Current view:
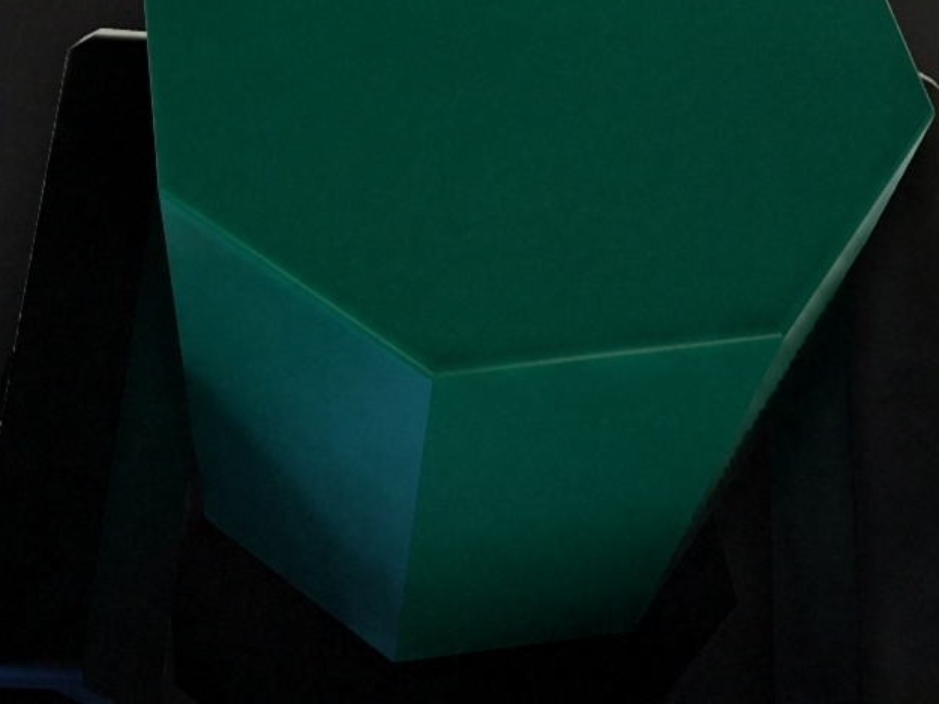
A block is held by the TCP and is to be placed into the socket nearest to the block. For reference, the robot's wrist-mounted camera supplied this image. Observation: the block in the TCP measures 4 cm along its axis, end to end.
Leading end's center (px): x=462, y=383
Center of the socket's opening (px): x=437, y=522
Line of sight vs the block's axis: 27 deg
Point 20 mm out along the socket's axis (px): x=467, y=405
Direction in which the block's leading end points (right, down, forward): [-0.03, 0.58, 0.81]
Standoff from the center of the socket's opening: 6.5 mm
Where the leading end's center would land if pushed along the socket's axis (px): x=453, y=421
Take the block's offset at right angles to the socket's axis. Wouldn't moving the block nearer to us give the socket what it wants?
Yes
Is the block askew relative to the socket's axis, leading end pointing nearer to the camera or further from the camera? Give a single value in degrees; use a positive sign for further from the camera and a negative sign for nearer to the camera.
-1
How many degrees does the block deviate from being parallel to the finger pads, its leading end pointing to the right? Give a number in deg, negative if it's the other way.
-3
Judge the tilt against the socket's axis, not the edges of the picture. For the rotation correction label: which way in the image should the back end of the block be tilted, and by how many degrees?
Right, 2°
